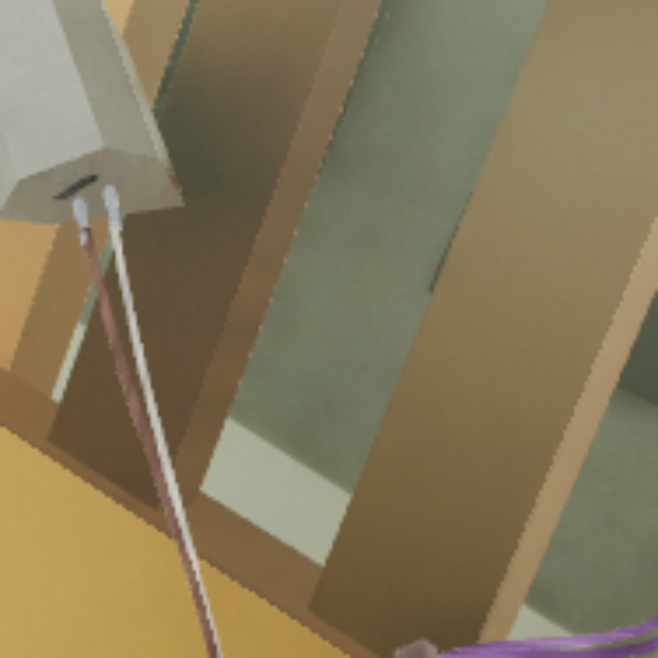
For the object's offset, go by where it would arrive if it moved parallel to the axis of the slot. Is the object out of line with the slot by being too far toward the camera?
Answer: Yes

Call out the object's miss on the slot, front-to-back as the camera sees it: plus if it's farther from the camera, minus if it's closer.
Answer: -5.7 mm

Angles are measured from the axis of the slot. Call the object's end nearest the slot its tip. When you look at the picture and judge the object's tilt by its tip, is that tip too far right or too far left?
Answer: The tip is too far right.

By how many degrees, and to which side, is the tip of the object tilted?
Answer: 5° to the right

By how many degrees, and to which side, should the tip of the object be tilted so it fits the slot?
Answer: 5° to the left

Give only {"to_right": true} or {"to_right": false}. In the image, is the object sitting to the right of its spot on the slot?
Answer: {"to_right": true}

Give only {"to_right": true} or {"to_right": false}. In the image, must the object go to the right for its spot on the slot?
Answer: {"to_right": false}

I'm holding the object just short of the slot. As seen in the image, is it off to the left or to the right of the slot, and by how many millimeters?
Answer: To the right, 2.0 mm

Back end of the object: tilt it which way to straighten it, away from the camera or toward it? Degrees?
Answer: Away from the camera, 19°
